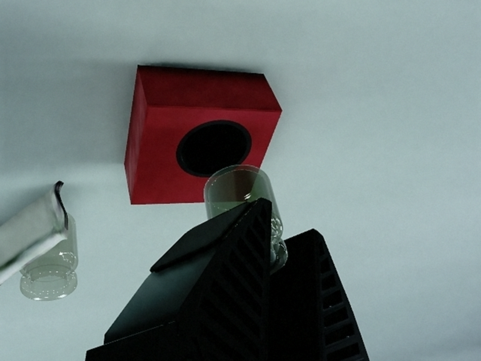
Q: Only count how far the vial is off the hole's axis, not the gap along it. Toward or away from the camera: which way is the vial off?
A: Away from the camera

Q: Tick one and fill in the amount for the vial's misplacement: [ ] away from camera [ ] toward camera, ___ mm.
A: Away from camera, 3 mm

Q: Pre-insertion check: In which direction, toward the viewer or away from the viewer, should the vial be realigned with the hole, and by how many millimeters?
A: Toward the viewer, 3 mm

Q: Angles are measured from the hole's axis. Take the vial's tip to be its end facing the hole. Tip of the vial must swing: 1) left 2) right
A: 1

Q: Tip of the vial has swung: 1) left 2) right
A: 2

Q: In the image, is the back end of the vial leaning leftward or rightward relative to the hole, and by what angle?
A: Leftward, 6°

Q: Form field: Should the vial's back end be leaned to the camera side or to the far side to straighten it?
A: The back end should be leaned 4° to the far side.

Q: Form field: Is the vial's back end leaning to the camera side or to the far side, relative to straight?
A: The back end leans 4° to the camera side.

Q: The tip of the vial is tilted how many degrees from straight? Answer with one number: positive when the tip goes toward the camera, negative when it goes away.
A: -4°

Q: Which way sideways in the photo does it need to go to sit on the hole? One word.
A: left
